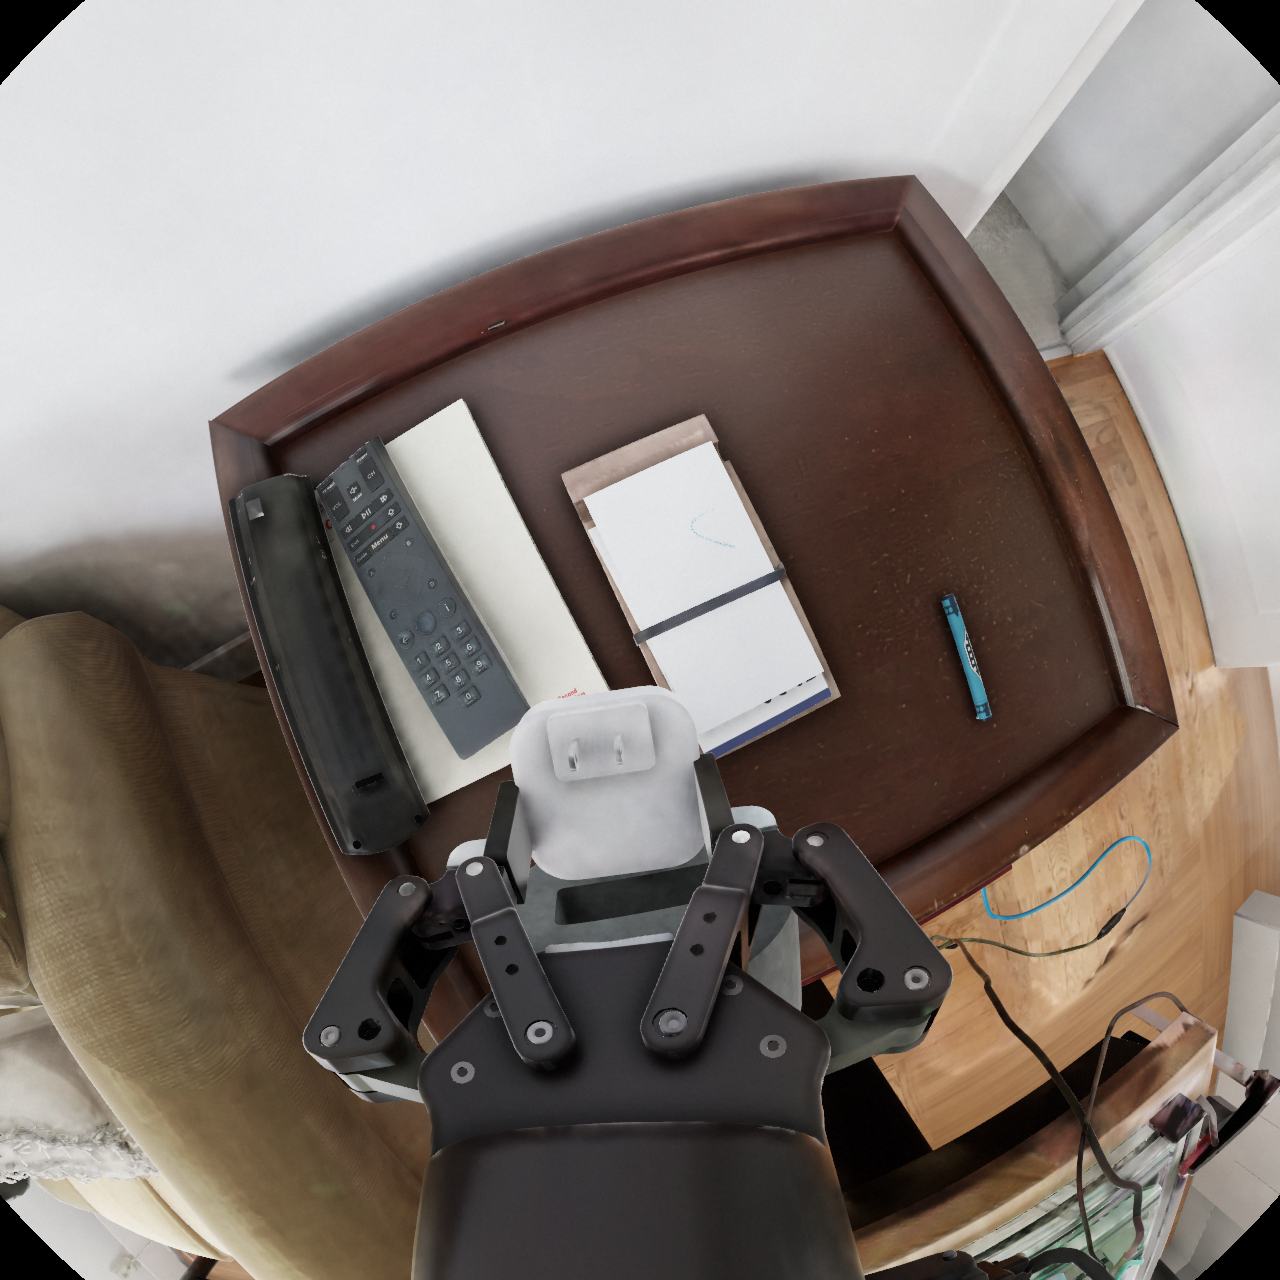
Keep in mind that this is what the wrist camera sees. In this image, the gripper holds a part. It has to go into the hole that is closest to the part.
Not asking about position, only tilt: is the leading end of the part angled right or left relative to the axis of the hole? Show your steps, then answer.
Leading end at (623, 861)
50 mm back along its center line: (599, 726)
If it were straight, that would be at (593, 729)
The difference has a component of 6.6 px right
At about 3.14 px/mm, that's 6.6 / 3.14 = 2.1 mm
Its back end leans asin(2.1 / 50) = 2° that way, so its leading end points left
So: left
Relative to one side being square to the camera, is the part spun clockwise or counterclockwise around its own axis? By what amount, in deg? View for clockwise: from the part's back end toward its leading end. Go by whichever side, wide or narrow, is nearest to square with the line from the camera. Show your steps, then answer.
Across its leading end, its midline runs from (560, 868) to (686, 853)
Square to the camera, that would run from (560, 871) to (685, 850)
So it's rolled about 5° clockwise
So: clockwise, 5°
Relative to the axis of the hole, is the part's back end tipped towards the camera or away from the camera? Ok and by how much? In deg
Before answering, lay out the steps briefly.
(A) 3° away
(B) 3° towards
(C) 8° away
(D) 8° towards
Leading end at (623, 861)
50 mm back along its center line: (599, 726)
If it were straight, that would be at (593, 729)
The difference has a component of 2.2 px away from the camera
At about 0.98 px/mm, that's 2.2 / 0.98 = 2.2 mm
Its back end leans asin(2.2 / 50) = 3° that way, so its leading end points towards the camera
So: A
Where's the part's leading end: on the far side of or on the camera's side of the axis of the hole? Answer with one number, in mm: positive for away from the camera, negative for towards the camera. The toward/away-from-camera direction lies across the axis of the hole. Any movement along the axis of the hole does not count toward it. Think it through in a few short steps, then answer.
Leading end at (623, 861), hole at (641, 893)
Gap along the axis ≈ 13.0 mm
Pushed straight in, it lands at (629, 891)
Its miss has a component of 4.8 px away from the camera
Scale that way ≈ 1.57 px/mm
Offset = 4.8 / 1.57 = 3.1 mm
So: +3.1
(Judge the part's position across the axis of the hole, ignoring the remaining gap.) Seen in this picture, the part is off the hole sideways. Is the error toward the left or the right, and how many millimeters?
Toward the left, 3.8 mm
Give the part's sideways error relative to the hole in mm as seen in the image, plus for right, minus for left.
-3.8 mm
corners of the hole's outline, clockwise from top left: (557, 888), (722, 859), (734, 895), (553, 926)
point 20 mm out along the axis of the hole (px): (631, 847)
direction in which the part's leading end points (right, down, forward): [0.14, 0.98, 0.13]
